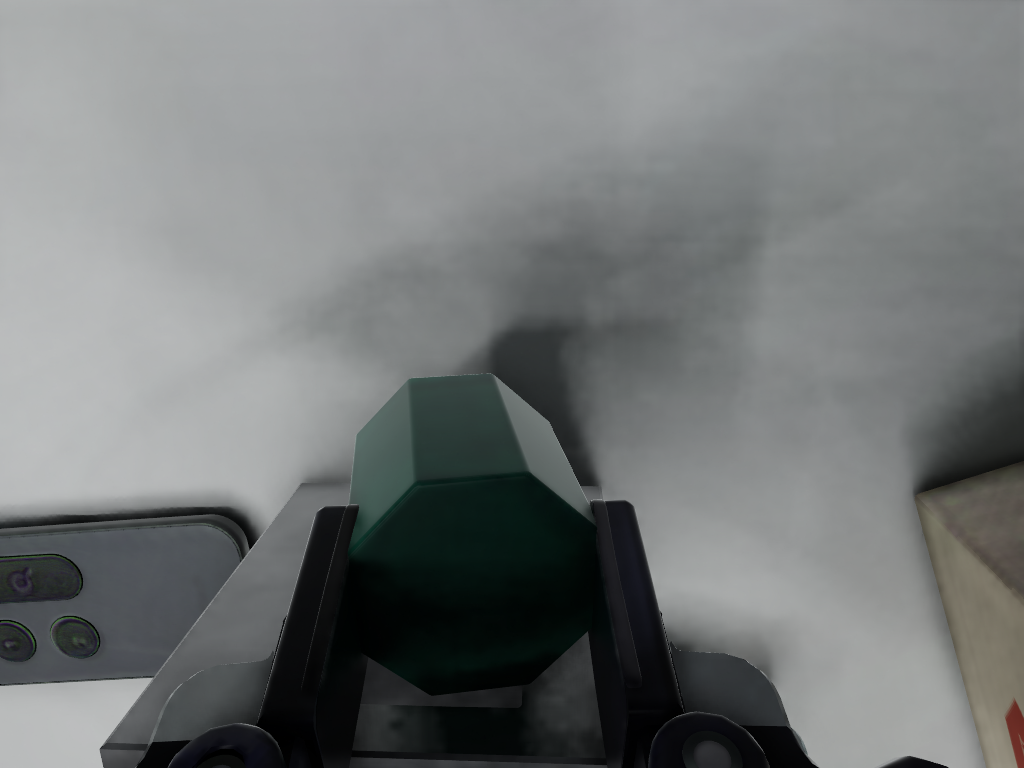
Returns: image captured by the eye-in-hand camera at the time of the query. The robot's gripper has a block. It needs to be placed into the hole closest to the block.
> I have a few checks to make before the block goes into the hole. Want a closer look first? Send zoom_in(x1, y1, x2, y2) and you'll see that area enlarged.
zoom_in(150, 178, 740, 768)
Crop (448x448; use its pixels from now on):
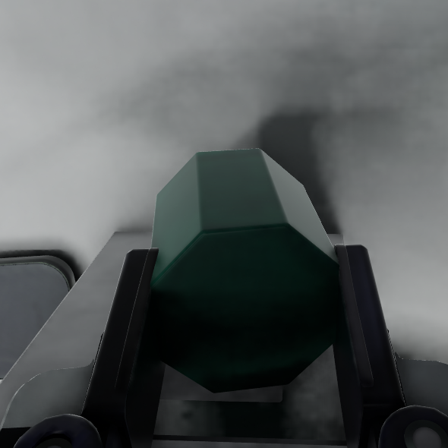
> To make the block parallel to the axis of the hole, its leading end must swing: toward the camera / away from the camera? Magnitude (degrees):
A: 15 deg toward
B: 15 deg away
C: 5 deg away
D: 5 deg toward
D
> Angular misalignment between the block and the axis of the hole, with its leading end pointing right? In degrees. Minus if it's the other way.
1
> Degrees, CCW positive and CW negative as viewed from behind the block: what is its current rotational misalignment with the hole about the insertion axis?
11°
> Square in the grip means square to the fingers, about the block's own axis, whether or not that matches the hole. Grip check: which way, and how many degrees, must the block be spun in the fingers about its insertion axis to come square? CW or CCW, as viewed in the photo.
CW 6°
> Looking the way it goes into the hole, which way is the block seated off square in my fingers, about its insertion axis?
Counterclockwise
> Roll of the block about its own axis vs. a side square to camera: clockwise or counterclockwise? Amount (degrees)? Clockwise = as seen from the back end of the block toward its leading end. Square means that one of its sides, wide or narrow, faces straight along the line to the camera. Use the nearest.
counterclockwise, 3 deg
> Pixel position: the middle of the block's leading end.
[242, 326]
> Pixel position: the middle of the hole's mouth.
[204, 337]
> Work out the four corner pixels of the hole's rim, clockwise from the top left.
[147, 290], [287, 292], [281, 402], [93, 397]
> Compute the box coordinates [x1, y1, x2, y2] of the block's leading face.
[202, 273, 295, 396]
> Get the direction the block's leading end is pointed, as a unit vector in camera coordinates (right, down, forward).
[0.02, 0.92, 0.38]
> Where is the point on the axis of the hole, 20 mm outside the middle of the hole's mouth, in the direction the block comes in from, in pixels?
[200, 261]
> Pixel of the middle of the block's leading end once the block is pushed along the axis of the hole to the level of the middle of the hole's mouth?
[243, 335]
